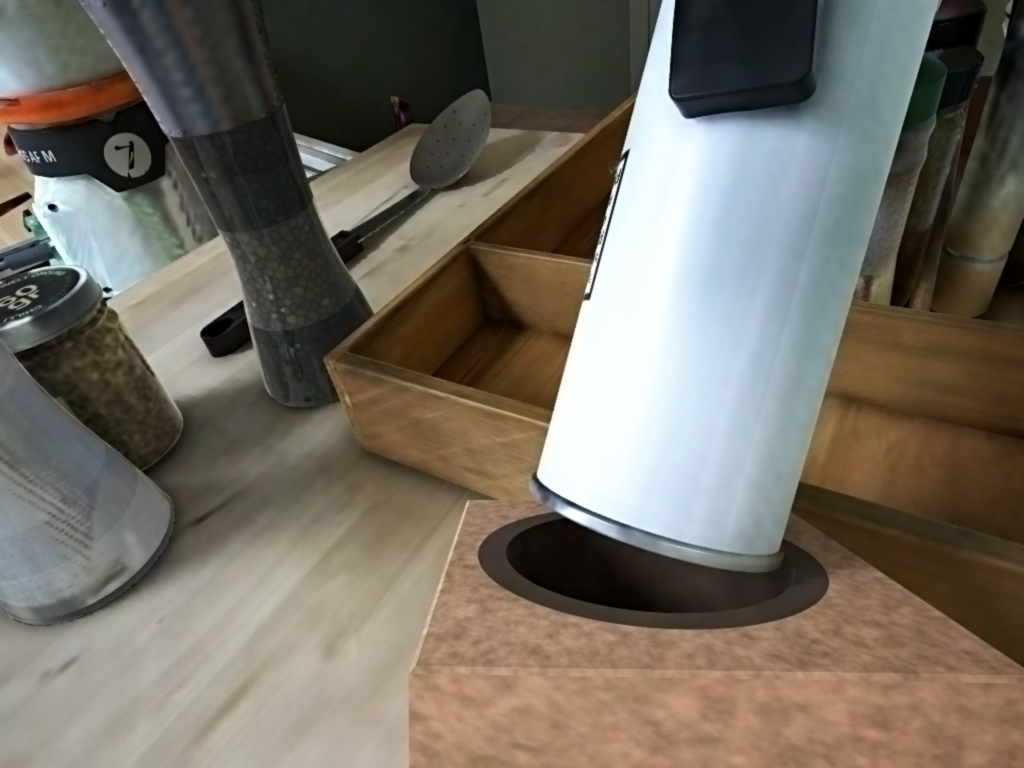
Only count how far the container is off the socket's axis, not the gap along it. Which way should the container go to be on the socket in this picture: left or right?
left
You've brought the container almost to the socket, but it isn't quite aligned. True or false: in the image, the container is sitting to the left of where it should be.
False
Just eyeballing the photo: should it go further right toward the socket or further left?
It should go further left.
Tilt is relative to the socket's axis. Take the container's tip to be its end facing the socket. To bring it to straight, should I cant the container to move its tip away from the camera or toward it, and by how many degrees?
Tip away from the camera, 4°
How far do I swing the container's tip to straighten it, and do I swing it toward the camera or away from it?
4°, away from the camera
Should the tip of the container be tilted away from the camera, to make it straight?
Yes
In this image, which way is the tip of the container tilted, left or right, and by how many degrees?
Left, 14 degrees
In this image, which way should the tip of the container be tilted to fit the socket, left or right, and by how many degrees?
Right, 14 degrees
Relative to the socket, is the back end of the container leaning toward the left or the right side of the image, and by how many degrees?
Toward the right side, 14 degrees
